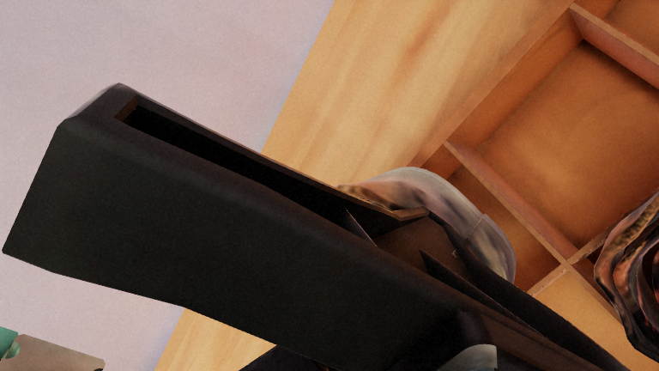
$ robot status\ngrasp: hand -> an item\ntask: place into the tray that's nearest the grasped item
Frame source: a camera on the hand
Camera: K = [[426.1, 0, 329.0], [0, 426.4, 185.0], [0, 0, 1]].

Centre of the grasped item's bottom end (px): (414, 255)
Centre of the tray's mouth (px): (439, 251)
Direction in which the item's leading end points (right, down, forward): [0.45, -0.16, 0.88]
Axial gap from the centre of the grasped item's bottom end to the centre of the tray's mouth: 28.0 mm
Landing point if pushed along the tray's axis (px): (439, 251)
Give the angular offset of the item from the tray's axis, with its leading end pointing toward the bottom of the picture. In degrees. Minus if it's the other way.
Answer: -14
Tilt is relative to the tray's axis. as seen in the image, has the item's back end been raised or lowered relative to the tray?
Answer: it's been lowered.
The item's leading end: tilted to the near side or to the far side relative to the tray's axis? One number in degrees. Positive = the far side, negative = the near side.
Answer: 8
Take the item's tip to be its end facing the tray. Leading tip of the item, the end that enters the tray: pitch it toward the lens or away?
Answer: Toward the lens
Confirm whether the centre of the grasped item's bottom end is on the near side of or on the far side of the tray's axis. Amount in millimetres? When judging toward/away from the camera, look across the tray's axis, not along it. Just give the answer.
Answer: Far side, 0.4 mm
